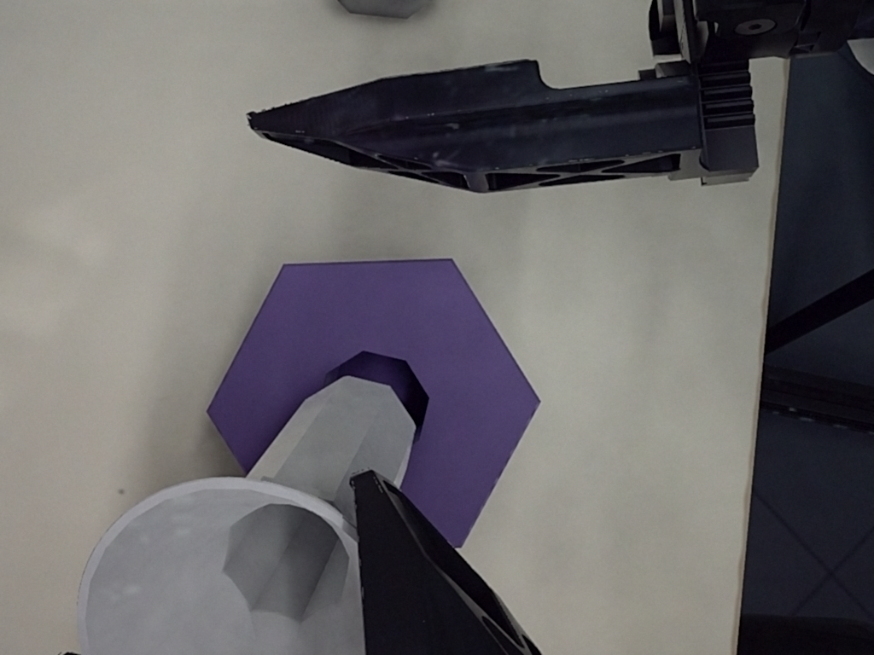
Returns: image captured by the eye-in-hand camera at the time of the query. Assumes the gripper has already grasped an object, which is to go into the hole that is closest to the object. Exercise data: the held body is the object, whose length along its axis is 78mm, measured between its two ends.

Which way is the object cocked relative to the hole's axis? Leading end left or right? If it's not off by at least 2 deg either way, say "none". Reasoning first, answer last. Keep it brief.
Leading end at (359, 427)
50 mm back along its center line: (298, 539)
If it were straight, that would be at (325, 477)
The difference has a component of 29.0 px left
At about 6.57 px/mm, that's 29.0 / 6.57 = 4.4 mm
Its tail end leans asin(4.4 / 50) = 5° that way, so its leading end points right
Answer: right
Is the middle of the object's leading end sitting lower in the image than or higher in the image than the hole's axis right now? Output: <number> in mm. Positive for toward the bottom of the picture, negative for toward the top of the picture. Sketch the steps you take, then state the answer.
Leading end at (359, 427), hole at (372, 406)
Gap along the axis ≈ 17.7 mm
Pushed straight in, it lands at (367, 415)
Its miss has a component of 9.0 px toward the bottom of the picture
Scale that way ≈ 4.52 px/mm
Offset = 9.0 / 4.52 = 2.0 mm
Answer: 2.0
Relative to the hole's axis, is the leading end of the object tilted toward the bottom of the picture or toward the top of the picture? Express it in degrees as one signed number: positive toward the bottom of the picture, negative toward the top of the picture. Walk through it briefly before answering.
Leading end at (359, 427)
50 mm back along its center line: (298, 539)
If it were straight, that would be at (325, 477)
The difference has a component of 64.8 px toward the bottom of the picture
At about 6.52 px/mm, that's 64.8 / 6.52 = 9.9 mm
Its tail end leans asin(9.9 / 50) = 11° that way, so its leading end points toward the top of the picture
Answer: -11
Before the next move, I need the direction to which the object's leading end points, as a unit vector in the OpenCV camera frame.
[0.11, -0.24, 0.96]
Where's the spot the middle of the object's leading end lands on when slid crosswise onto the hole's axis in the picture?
(364, 418)
